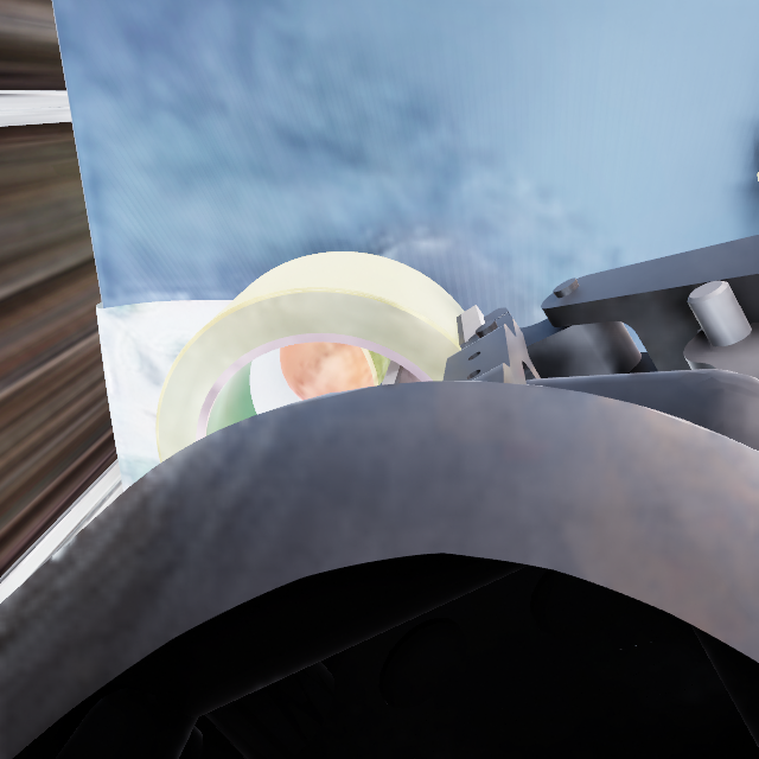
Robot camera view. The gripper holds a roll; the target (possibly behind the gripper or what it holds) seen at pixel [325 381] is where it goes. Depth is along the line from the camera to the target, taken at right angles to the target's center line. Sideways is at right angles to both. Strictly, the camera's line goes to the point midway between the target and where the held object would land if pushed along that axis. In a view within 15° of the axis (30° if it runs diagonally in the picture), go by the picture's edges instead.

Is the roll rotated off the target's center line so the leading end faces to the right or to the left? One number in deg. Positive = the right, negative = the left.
-3
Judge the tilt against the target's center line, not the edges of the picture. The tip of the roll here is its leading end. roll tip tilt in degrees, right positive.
-3
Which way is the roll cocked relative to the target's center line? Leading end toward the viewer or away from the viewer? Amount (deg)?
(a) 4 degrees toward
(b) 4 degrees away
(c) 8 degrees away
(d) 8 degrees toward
b
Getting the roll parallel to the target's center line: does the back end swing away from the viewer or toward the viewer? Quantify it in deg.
4 degrees away
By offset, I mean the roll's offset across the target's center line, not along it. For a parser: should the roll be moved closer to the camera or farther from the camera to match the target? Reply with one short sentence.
It should be moved farther from the camera.
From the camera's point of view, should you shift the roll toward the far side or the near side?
The far side
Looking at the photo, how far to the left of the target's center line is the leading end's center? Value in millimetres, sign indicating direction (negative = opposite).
-9.6
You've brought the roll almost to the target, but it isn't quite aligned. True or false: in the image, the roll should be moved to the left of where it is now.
True
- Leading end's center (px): (348, 391)
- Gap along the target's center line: 7.4 mm
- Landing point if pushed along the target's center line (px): (351, 382)
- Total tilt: 5 degrees
